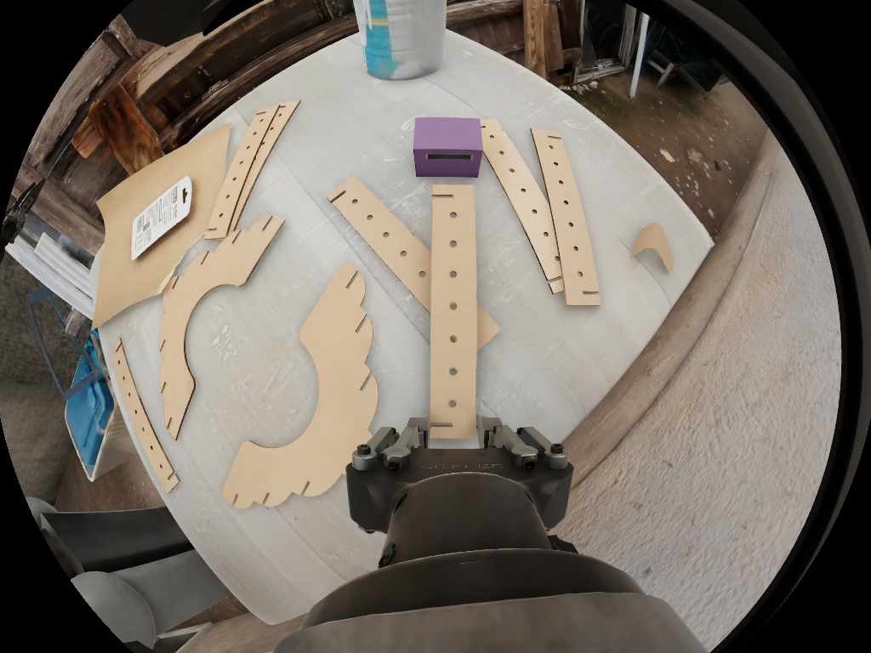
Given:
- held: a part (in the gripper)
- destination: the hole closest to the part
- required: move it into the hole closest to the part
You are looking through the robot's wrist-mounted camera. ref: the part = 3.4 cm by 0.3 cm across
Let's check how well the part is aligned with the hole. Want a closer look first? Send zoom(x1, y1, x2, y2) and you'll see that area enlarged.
zoom(310, 110, 570, 370)
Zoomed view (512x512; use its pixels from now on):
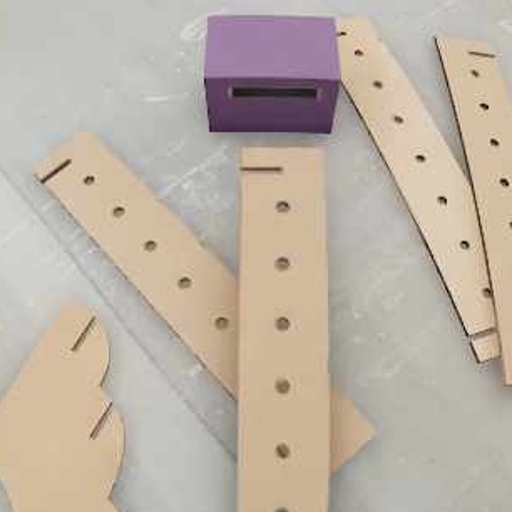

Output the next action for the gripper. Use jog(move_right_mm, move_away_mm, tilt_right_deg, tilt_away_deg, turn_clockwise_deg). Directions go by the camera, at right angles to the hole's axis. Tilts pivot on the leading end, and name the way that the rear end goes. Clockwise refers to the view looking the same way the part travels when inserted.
jog(-2.5, 0.4, 0, -7, 1)
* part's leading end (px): [281, 149]
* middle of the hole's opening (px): [274, 92]
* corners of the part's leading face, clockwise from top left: [240, 147], [323, 148], [322, 151], [240, 151]
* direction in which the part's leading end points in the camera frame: [0.01, -1.00, 0.04]
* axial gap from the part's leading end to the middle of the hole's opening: 32.3 mm
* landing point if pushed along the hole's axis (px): [280, 92]
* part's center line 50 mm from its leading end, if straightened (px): [283, 255]
